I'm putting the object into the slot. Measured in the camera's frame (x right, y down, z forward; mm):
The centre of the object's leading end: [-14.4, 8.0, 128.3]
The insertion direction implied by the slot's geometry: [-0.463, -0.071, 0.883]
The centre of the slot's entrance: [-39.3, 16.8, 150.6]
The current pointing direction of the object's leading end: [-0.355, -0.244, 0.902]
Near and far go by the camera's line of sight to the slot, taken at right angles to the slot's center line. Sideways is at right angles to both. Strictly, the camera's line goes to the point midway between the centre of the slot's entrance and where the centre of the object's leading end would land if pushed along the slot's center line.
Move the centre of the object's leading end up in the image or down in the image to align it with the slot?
down

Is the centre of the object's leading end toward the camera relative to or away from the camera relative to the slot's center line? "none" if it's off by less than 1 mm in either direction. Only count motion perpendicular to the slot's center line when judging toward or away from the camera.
away

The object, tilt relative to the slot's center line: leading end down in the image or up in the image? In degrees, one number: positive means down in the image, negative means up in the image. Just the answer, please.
-12

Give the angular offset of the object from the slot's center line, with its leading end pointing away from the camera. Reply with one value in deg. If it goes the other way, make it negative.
1
